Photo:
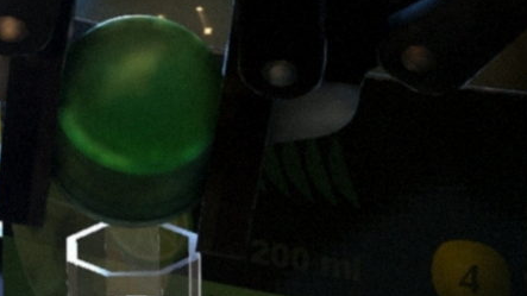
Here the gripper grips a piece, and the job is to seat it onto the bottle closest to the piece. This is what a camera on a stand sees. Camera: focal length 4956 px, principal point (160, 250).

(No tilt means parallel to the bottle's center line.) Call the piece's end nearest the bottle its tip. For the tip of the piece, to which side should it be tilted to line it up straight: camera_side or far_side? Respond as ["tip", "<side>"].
["tip", "camera_side"]
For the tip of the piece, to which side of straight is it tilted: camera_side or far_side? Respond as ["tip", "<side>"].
["tip", "far_side"]
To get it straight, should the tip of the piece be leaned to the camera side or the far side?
Lean it 42° to the camera side.
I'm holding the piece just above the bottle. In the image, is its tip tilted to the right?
No
